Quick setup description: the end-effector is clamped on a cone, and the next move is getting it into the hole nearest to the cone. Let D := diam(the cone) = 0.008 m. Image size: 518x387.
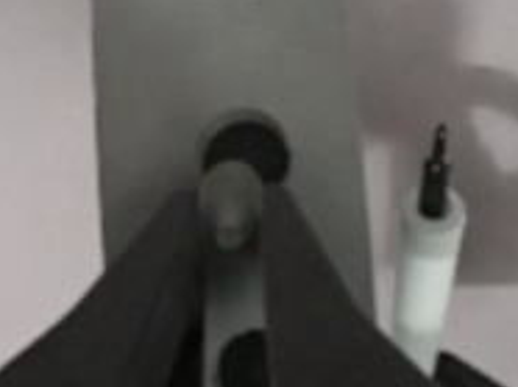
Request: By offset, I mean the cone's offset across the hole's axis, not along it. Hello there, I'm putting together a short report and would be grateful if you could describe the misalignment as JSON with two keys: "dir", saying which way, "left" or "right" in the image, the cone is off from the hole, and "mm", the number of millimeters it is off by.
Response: {"dir": "left", "mm": 1.3}

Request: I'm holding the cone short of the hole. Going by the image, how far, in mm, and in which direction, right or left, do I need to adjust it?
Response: 1.3 mm, right

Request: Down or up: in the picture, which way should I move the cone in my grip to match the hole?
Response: up

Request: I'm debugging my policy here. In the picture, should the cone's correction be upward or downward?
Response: Upward

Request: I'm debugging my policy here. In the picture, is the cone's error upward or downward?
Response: Downward

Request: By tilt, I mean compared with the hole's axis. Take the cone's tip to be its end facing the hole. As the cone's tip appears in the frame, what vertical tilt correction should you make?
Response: Tip tilted down

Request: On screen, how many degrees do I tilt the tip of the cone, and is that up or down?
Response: 25°, down
